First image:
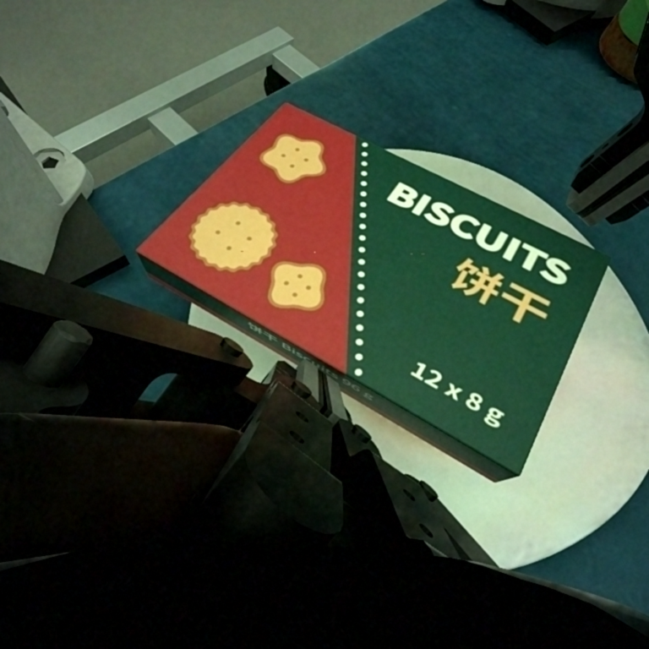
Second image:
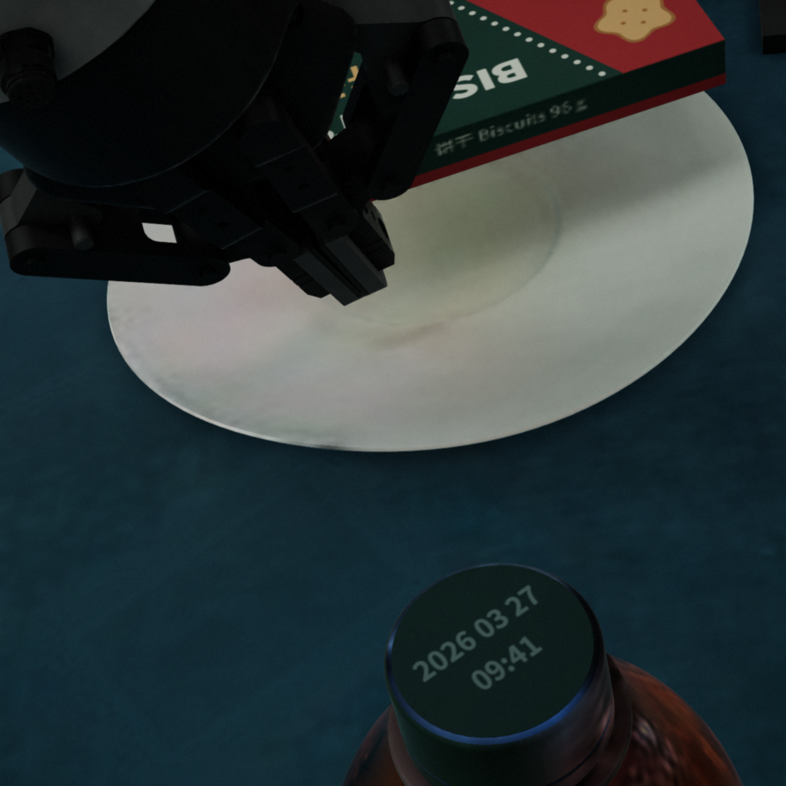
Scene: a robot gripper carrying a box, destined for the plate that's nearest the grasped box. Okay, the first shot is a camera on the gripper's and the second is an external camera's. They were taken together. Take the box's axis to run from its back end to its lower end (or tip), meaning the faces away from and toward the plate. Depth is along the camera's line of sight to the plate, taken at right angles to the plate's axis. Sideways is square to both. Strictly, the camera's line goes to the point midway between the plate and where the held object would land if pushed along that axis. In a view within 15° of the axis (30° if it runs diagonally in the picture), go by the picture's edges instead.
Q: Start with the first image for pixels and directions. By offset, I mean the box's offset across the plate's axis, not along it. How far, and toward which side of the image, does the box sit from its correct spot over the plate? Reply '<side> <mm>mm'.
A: left 28.4mm
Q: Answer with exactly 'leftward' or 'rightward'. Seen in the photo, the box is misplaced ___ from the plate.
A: leftward
